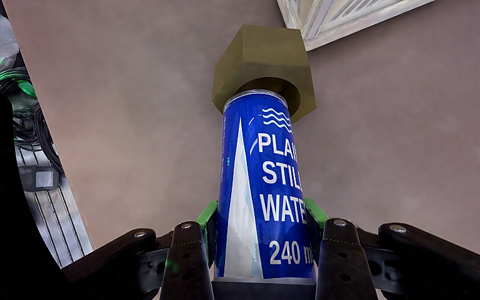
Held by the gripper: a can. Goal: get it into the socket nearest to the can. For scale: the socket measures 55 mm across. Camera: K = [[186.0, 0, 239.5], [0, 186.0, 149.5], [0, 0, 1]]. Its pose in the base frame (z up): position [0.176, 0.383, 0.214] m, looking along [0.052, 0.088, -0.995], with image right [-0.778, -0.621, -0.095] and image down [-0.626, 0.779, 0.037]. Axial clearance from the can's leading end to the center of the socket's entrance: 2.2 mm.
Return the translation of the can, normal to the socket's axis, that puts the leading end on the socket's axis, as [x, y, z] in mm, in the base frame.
[-4.7, -7.2, 3.7]
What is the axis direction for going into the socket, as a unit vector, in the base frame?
[0.56, -0.64, -0.52]
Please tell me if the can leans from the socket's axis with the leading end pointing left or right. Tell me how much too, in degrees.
0 degrees
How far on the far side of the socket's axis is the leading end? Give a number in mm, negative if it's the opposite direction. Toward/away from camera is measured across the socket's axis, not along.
+4.1
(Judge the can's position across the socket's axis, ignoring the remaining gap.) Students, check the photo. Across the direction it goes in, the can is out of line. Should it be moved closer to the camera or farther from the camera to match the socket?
Closer
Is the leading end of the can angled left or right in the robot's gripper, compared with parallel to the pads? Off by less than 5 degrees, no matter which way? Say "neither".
neither
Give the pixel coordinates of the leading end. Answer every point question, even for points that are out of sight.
[255, 112]
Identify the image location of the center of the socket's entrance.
[265, 105]
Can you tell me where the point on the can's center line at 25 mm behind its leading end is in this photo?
[256, 137]
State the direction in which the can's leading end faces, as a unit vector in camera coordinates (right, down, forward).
[0.00, -0.87, 0.49]
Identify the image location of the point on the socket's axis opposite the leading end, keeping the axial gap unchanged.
[265, 107]
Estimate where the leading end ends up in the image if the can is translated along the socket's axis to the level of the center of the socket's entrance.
[255, 109]
